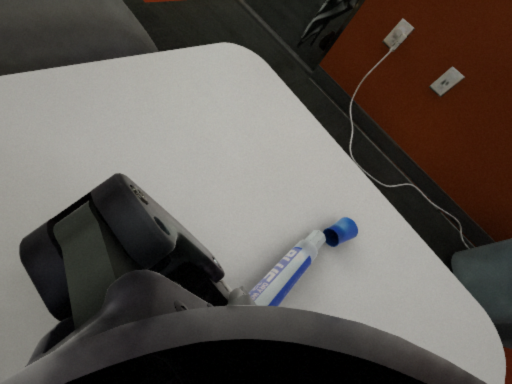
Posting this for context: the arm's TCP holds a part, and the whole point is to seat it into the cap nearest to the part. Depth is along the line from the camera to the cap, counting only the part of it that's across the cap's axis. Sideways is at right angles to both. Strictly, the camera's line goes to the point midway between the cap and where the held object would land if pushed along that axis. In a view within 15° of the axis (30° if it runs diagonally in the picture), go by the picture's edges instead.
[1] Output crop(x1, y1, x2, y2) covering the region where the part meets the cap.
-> crop(270, 200, 370, 300)
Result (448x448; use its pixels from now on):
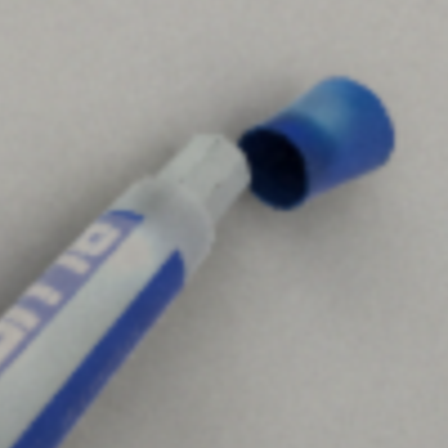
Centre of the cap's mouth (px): (272,168)
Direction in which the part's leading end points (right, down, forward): [0.59, -0.35, 0.73]

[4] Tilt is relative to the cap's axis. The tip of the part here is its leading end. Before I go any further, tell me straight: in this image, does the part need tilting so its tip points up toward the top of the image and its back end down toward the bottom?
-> No

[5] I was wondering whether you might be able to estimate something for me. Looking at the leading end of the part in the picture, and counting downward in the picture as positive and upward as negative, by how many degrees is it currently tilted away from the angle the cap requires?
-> -12°
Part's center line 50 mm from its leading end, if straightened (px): (5,279)
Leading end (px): (216,165)

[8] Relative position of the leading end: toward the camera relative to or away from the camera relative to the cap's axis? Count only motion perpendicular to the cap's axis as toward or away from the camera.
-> Away

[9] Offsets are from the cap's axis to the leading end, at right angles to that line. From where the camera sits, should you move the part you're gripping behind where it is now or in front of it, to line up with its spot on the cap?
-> In front
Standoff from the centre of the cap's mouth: 8 mm
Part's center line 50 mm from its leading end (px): (74,327)

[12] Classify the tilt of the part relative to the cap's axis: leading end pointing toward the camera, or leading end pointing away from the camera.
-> Away

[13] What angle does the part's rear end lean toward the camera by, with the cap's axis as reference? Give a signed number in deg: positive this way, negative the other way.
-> +9
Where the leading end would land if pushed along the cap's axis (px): (243,151)
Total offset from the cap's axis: 6 mm
